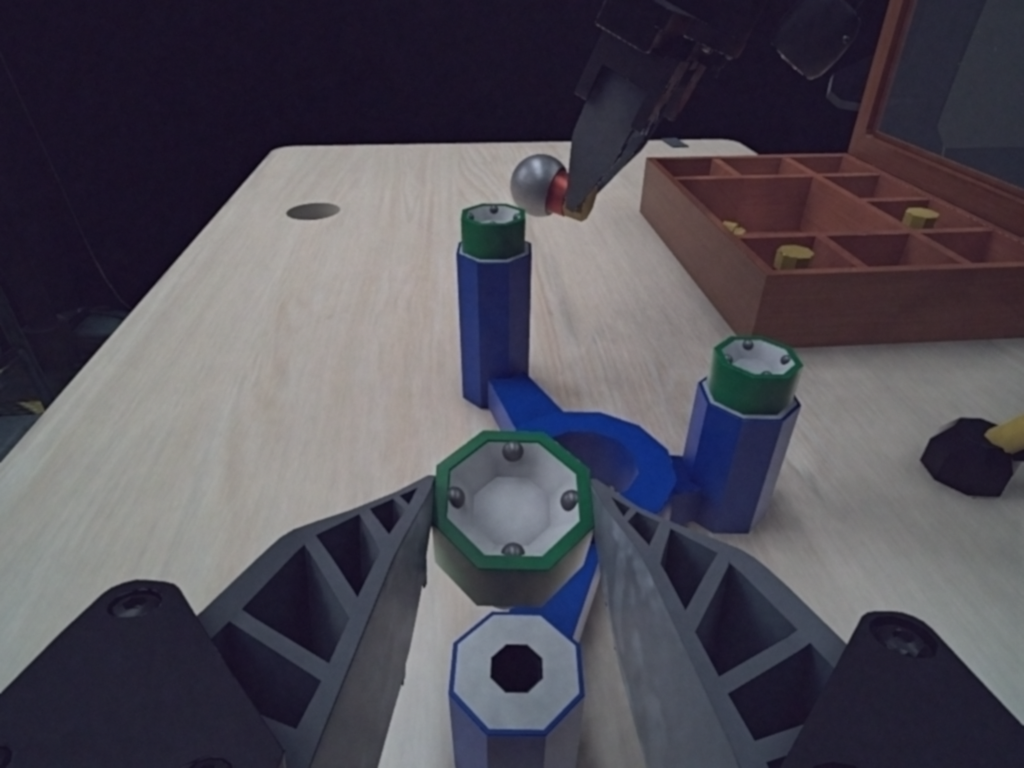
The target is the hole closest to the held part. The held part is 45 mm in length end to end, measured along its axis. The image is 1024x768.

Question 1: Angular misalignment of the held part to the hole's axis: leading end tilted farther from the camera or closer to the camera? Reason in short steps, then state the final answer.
If it were straight, the held part would be seen about 38° from end-on
It's seen about 23° from end-on
Its rear end leans 38 - 23 = 15° closer to the camera, so its leading end points farther from the camera
Answer: farther

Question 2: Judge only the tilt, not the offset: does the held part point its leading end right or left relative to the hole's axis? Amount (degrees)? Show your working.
Leading end at [503, 590]
30 mm back along its center line: [509, 531]
If it were straight, that would be at [503, 501]
The difference has a component of 6.5 px right
At about 4.73 px/mm, that's 6.5 / 4.73 = 1.4 mm
Its rear end leans asin(1.4 / 30) = 3° that way, so its leading end points left
Answer: 3° left

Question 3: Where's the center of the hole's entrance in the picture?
[516, 667]

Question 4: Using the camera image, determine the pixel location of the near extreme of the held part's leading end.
[503, 612]

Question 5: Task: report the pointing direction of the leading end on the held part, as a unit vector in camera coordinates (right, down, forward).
[-0.05, 0.65, 0.76]

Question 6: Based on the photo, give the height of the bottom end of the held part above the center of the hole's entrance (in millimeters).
33.1

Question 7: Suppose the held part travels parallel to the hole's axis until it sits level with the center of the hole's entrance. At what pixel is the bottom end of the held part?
[503, 668]
